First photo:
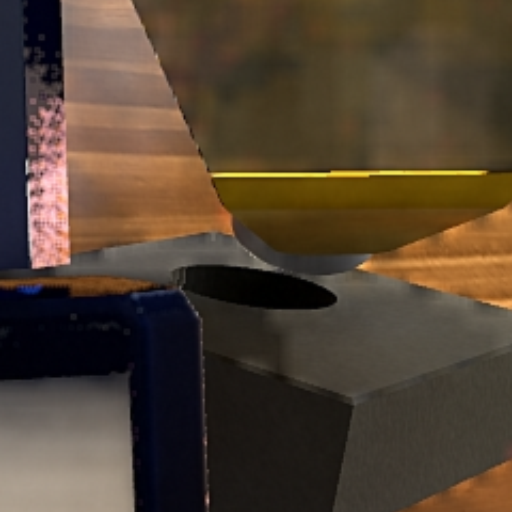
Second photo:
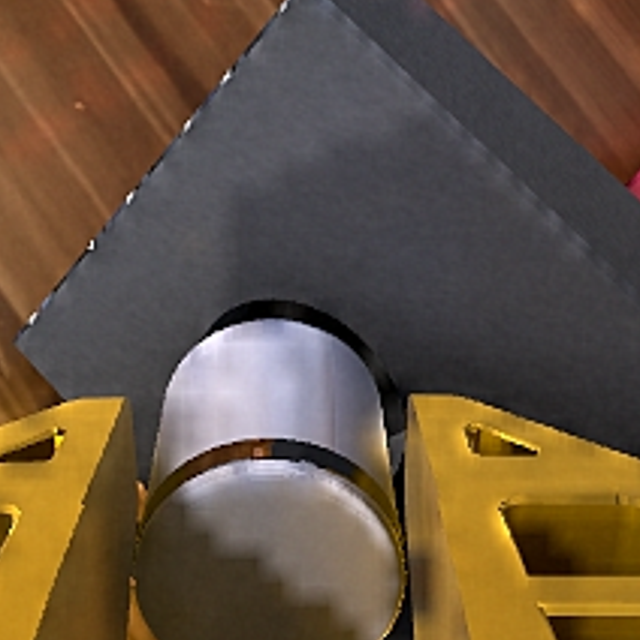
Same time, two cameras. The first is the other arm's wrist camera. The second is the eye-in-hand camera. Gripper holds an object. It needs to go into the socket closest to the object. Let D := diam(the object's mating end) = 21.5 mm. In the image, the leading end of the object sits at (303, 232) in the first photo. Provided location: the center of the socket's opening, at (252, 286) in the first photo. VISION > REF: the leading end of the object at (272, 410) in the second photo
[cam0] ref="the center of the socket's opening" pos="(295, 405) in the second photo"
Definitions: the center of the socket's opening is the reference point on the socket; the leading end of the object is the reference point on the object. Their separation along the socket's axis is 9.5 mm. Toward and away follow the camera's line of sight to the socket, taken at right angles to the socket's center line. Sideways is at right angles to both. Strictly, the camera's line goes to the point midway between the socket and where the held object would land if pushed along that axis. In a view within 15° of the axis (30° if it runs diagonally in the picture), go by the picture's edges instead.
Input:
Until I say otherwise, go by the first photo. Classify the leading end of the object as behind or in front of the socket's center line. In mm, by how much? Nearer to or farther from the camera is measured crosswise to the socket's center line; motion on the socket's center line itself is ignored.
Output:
1 mm in front

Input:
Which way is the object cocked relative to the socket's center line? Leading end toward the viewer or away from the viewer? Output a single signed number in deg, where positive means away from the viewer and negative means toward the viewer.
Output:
24.8

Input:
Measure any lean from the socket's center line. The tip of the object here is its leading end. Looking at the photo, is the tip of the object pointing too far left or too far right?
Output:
It's pointing too far left.

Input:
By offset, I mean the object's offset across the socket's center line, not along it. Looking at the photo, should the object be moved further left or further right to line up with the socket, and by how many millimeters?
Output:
Further left, 6 mm

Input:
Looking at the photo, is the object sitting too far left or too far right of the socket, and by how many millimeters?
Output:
Too far right, 6 mm
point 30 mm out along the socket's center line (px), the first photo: (285, 88)
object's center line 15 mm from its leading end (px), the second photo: (270, 521)
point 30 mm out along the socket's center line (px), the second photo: (148, 600)
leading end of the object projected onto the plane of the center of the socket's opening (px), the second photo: (310, 362)
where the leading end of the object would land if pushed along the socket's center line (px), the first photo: (292, 293)
